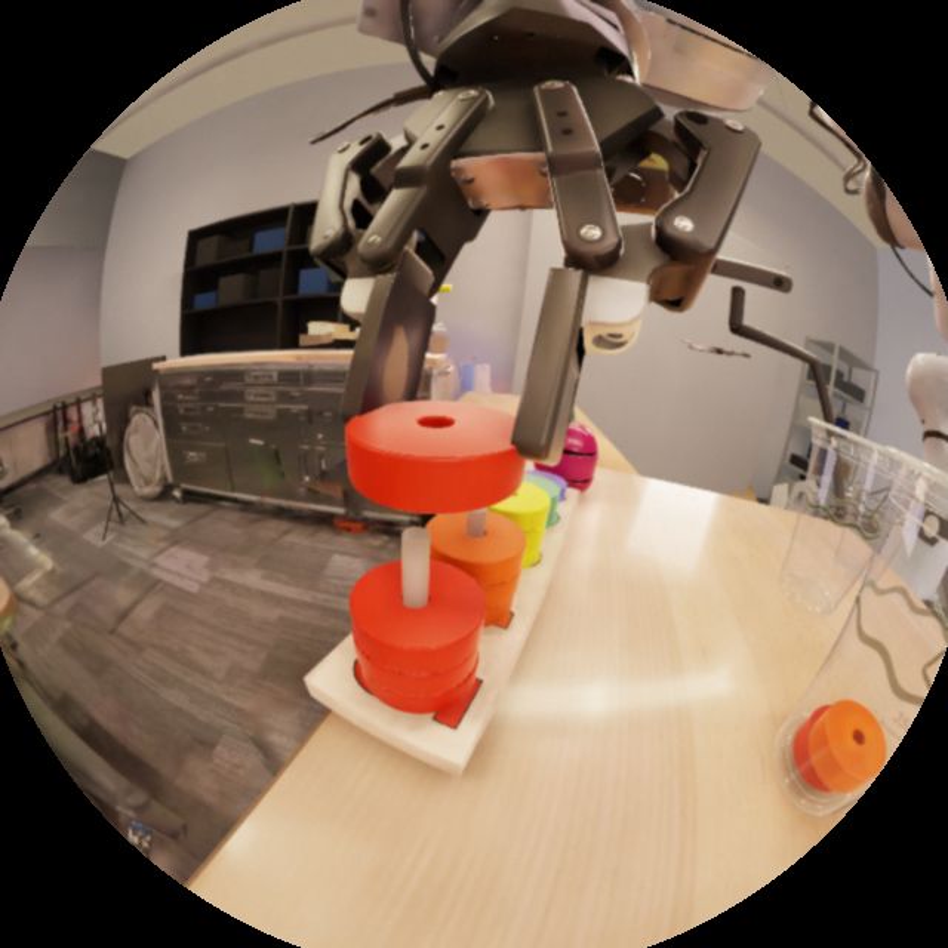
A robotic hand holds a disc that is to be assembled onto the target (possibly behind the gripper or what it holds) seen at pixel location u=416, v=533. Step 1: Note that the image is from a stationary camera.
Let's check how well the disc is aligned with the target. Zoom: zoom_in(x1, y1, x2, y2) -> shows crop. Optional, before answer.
zoom_in(320, 390, 560, 630)
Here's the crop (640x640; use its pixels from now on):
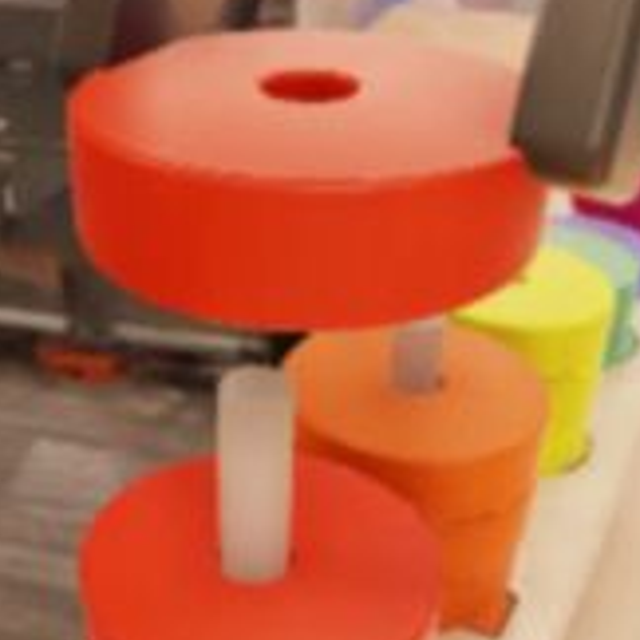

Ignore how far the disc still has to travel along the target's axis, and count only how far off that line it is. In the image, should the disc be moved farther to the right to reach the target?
No

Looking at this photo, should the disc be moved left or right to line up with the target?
It should be moved left.

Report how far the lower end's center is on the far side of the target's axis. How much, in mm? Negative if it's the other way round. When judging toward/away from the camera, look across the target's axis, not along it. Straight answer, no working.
-1.5

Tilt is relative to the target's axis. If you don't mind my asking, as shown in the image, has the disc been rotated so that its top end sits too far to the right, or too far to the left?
Its top end sits 2° too far to the left.

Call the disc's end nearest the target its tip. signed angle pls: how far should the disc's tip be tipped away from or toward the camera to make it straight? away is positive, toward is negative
-4°

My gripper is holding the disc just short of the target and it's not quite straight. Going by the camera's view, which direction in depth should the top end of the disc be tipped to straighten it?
Away from the camera

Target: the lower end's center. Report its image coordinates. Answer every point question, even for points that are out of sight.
(310, 210)

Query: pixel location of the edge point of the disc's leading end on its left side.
(82, 206)

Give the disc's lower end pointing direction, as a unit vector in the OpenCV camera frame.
[-0.06, 0.90, 0.43]

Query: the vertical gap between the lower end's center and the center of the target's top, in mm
17.1 mm

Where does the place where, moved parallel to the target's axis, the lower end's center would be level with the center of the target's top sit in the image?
(300, 394)

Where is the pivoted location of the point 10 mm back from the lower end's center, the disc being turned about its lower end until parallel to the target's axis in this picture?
(319, 87)
